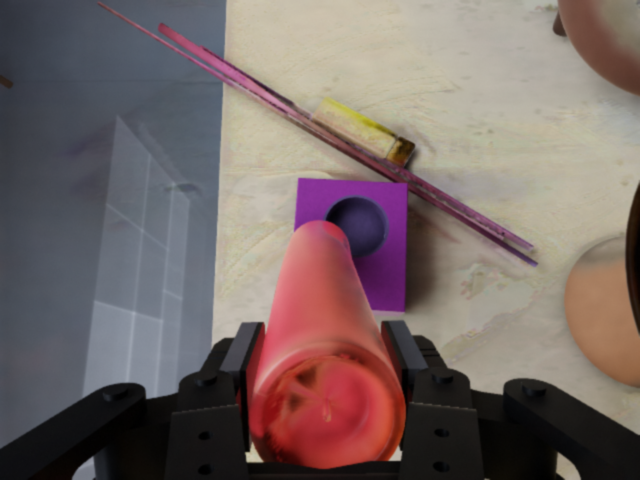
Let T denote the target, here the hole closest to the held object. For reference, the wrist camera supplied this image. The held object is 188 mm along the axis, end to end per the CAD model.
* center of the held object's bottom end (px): (319, 249)
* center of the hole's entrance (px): (355, 225)
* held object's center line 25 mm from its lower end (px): (319, 258)
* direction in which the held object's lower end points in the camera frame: [-0.02, -0.18, 0.98]
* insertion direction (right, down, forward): [0.03, 0.24, 0.97]
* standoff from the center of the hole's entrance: 8.5 mm
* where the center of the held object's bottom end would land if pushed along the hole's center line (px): (319, 252)

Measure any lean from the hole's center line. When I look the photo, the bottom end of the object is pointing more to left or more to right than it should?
left

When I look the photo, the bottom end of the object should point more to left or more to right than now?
right

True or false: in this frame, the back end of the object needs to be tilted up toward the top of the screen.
True

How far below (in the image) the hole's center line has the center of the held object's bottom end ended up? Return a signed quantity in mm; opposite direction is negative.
17.2
